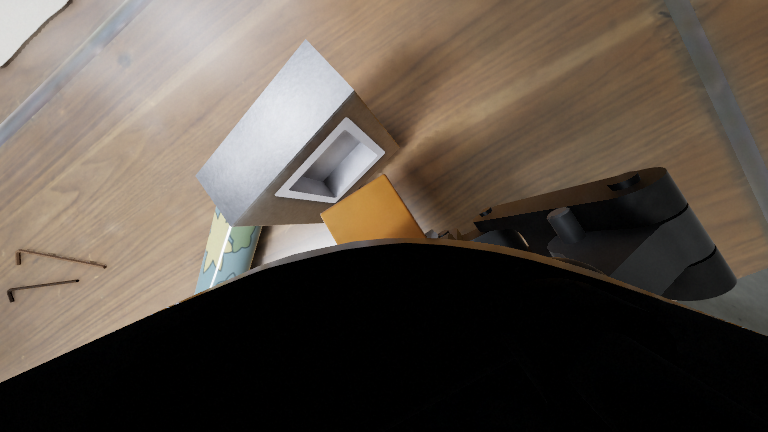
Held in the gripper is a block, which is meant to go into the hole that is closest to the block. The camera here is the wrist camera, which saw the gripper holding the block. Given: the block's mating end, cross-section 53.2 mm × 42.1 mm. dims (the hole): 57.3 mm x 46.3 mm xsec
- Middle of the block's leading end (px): [363, 200]
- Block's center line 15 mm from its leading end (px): [375, 220]
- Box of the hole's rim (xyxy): [288, 129, 377, 198]
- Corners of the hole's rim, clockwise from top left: [344, 129], [377, 155], [335, 198], [288, 190]
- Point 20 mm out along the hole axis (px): [358, 192]
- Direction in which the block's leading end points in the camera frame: [-0.50, -0.85, 0.16]
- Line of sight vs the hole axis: 65°
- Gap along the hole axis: 26 mm
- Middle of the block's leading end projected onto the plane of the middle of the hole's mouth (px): [338, 171]
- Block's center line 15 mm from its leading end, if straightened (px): [378, 217]

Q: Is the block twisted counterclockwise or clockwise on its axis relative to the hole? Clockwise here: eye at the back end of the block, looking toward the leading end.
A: Clockwise

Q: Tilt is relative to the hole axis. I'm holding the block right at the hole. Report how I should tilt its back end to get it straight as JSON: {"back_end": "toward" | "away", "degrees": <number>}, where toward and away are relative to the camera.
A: {"back_end": "toward", "degrees": 2}

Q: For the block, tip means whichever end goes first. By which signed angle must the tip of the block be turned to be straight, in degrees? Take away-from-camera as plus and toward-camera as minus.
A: +2°
